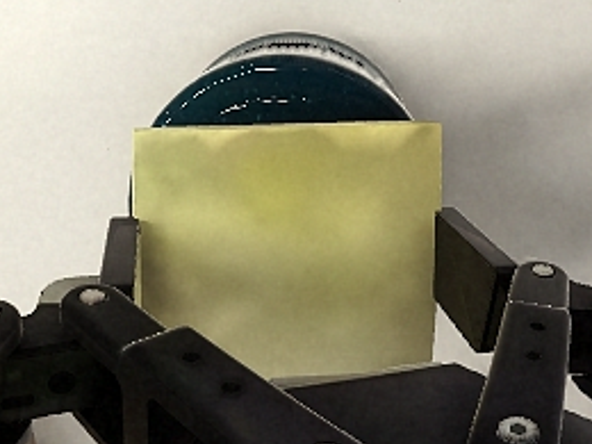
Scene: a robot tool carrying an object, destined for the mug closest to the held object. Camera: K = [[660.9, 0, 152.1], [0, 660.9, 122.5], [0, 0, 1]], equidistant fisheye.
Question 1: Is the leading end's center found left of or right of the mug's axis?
right

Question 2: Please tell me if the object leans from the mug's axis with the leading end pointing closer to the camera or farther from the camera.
farther

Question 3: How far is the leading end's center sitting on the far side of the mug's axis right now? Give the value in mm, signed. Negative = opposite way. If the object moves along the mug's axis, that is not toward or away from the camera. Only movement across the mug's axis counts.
5.9

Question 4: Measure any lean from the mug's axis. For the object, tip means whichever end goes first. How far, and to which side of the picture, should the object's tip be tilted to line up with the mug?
11° to the right

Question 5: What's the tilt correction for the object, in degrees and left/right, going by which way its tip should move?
11° right

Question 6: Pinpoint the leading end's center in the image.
x=282, y=275

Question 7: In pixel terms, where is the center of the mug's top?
x=281, y=218

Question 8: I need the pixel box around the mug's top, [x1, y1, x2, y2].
[130, 62, 434, 355]

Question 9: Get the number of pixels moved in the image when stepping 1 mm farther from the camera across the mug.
3.2

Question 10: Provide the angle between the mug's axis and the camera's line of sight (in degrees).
18°

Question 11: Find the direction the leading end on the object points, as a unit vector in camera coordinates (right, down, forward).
[0.03, 0.02, 1.00]

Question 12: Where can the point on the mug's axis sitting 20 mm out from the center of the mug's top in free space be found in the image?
x=277, y=241

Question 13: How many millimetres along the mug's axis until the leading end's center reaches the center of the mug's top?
28.6 mm

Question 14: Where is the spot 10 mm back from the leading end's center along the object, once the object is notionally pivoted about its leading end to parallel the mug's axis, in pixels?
x=280, y=290

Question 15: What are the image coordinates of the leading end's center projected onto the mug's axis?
x=275, y=252

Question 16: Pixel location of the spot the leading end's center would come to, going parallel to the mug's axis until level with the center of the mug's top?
x=287, y=238

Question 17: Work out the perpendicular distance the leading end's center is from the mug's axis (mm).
6.5 mm
